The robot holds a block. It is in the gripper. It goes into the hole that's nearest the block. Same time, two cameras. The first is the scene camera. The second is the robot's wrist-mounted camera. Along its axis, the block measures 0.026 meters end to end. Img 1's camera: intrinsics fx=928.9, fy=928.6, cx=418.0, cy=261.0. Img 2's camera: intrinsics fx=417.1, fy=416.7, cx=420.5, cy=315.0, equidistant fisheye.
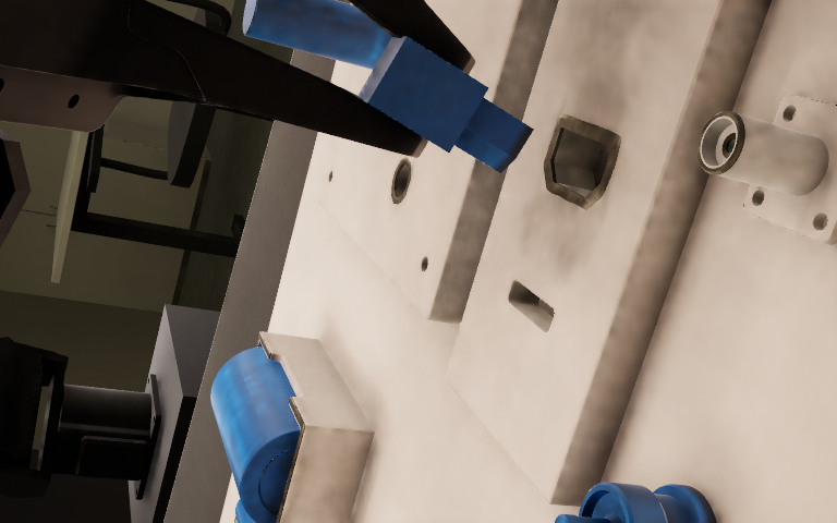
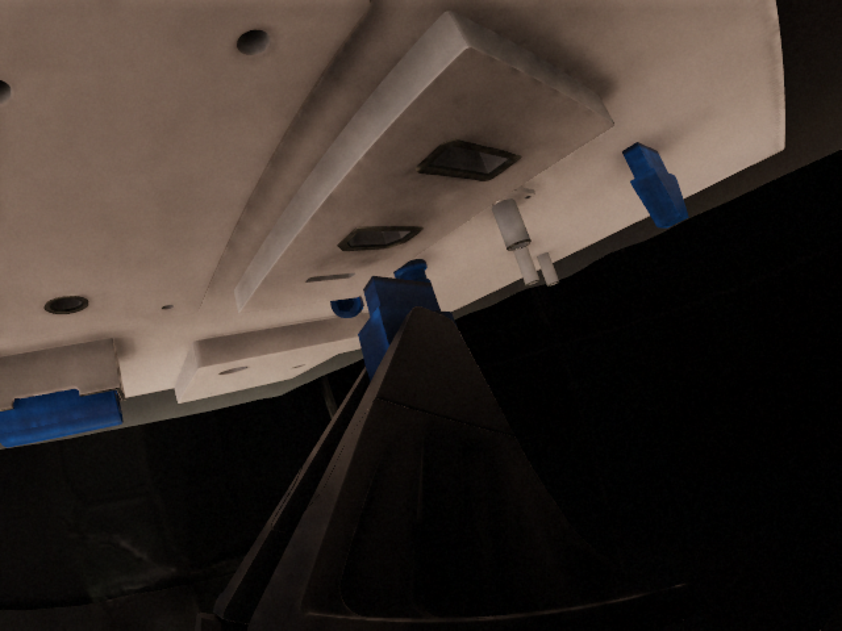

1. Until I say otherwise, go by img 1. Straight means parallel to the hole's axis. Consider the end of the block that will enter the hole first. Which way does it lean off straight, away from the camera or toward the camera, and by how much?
Toward the camera, 12°
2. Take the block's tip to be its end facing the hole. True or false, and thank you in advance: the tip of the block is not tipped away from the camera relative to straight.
True
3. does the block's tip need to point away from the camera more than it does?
yes
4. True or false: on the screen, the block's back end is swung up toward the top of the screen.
True
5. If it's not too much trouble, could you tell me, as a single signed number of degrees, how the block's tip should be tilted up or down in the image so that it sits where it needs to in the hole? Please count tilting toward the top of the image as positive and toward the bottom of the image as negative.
+18°
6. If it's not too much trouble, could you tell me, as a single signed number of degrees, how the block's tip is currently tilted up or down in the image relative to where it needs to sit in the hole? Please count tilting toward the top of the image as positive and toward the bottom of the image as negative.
-18°
